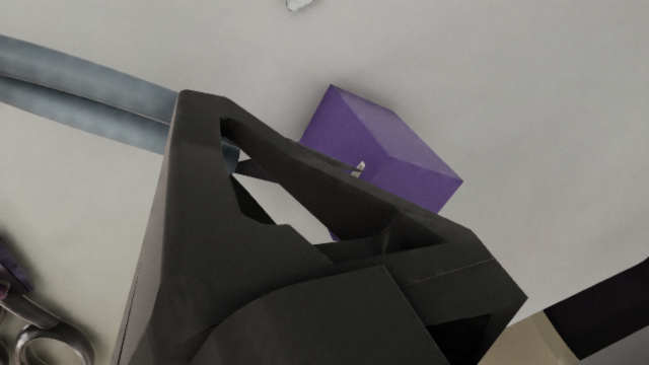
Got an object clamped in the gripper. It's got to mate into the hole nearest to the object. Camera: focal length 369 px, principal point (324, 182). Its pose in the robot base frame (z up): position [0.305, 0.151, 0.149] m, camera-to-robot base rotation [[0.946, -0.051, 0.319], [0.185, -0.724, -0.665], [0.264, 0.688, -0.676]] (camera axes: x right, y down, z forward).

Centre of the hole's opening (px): (350, 182)
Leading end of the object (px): (353, 185)
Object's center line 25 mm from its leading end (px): (291, 164)
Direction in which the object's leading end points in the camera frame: [0.85, 0.28, 0.44]
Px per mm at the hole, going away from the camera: 1.5
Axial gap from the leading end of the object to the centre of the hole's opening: 5.9 mm
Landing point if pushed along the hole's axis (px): (366, 188)

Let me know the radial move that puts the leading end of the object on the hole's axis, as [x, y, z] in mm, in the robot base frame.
[-2.0, -5.3, -8.9]

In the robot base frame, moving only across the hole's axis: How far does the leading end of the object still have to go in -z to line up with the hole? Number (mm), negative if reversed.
8.9

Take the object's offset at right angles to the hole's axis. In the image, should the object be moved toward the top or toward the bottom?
Top

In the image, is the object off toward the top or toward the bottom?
Bottom

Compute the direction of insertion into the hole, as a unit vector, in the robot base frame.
[0.94, -0.35, 0.00]

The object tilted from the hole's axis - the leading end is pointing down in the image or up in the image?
Down

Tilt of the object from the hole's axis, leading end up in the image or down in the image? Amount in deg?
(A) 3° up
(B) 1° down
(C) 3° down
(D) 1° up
C

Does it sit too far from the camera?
No.

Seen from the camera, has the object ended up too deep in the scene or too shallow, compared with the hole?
Too shallow

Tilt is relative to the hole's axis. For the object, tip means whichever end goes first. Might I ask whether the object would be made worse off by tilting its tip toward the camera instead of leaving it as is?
Yes

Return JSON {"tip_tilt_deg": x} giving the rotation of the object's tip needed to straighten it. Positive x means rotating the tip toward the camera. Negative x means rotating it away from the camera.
{"tip_tilt_deg": -6}

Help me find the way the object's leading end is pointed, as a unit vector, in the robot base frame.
[0.93, -0.34, 0.12]
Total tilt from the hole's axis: 7°
